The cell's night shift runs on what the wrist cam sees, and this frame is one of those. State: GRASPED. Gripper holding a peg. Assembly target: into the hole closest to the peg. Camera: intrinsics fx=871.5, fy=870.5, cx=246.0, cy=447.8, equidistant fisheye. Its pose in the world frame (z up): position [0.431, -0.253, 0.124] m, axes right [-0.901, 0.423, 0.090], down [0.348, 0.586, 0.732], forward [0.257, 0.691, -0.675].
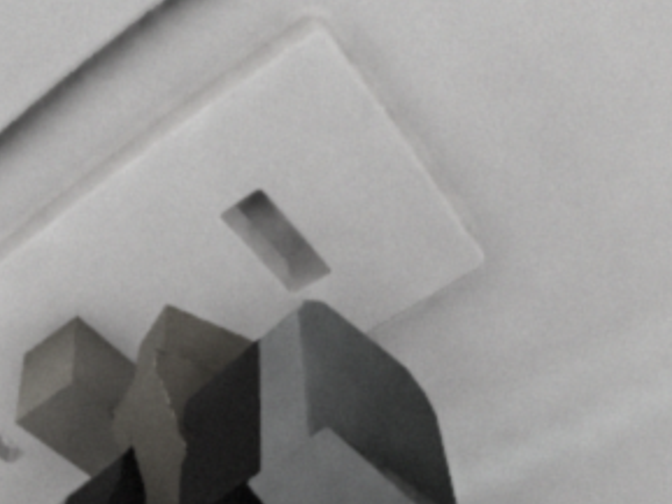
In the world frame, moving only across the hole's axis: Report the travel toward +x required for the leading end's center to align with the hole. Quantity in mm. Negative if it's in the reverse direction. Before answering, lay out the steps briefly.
Move to the right ≈ 8.5 mm, along [-0.95, 0.30, 0.00]
Move away from the viewer ≈ 12.5 mm, along [0.30, 0.95, 0.00]
x: 8.5 × -0.95 + 12.5 × 0.3 = -4.3 mm
=> -4.3
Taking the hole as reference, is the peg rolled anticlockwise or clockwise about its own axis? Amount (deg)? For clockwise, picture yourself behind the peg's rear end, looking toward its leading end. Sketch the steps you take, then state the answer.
Across its leading end, its midline runs from (152, 325) to (298, 387)
Matched to the hole, that would run from (174, 304) to (276, 405)
So it's rolled about 24° anticlockwise
=> 24° anticlockwise
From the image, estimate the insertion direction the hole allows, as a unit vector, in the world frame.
[0.00, 0.00, -1.00]
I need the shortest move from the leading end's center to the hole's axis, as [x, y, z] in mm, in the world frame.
[-4.4, 14.5, 0.0]
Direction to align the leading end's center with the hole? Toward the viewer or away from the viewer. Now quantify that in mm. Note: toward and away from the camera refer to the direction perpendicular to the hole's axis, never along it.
12.5 mm away
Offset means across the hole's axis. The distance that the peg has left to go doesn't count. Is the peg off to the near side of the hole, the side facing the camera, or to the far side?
near
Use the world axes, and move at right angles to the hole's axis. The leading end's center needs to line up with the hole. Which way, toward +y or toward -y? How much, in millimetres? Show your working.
Move to the right ≈ 8.5 mm, along [-0.95, 0.30, 0.00]
Move away from the viewer ≈ 12.5 mm, along [0.30, 0.95, 0.00]
y: 8.5 × 0.3 + 12.5 × 0.95 = 14.4 mm
=> 14.4 mm +y
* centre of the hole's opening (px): (277, 245)
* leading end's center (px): (227, 357)
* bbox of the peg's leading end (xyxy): [138, 303, 315, 406]
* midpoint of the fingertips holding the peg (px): (224, 436)
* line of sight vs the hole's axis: 35°
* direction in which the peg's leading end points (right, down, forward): [-0.02, -0.73, 0.68]
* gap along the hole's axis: 37.9 mm
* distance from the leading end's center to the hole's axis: 15.2 mm
